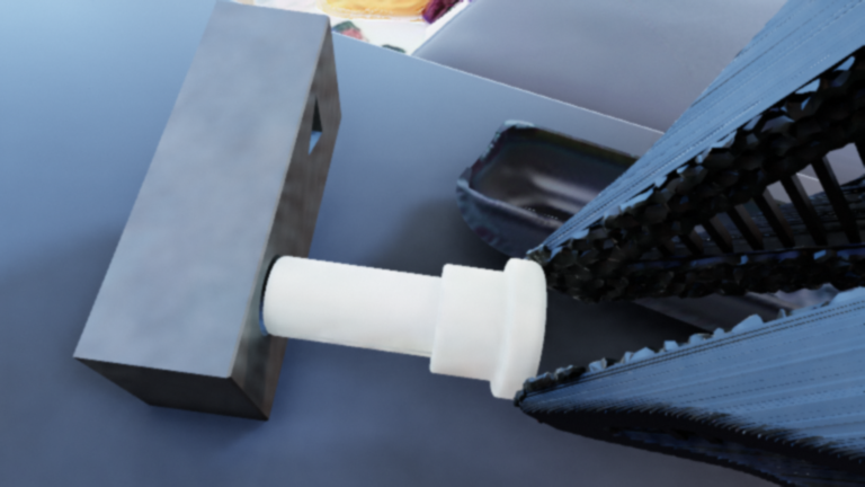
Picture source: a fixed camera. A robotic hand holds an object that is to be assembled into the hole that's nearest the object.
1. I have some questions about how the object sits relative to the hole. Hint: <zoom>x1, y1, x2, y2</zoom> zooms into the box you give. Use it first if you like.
<zoom>50, 0, 490, 440</zoom>
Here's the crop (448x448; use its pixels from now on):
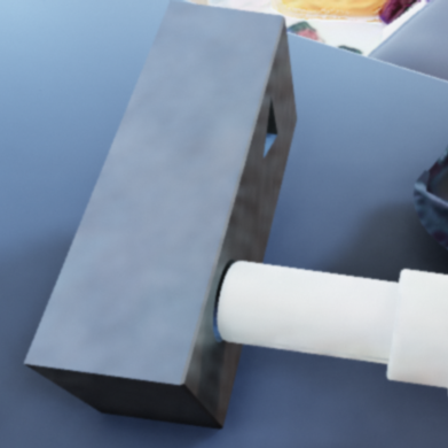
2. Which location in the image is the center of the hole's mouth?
[226, 300]
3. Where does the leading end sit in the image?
[228, 300]
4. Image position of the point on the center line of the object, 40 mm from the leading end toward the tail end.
[436, 329]
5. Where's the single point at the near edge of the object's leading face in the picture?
[217, 298]
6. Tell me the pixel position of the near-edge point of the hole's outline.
[215, 298]
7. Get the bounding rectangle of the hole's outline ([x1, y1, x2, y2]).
[213, 258, 238, 342]
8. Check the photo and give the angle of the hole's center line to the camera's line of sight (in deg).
76 degrees
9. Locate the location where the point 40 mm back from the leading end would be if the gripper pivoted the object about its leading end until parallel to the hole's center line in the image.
[436, 328]
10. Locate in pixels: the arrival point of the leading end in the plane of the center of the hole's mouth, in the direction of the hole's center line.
[219, 299]
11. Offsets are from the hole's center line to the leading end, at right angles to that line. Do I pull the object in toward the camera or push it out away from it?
Push it out away from the camera, 6 mm.
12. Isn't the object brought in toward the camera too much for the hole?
Yes
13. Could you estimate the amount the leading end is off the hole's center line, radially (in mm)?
6 mm
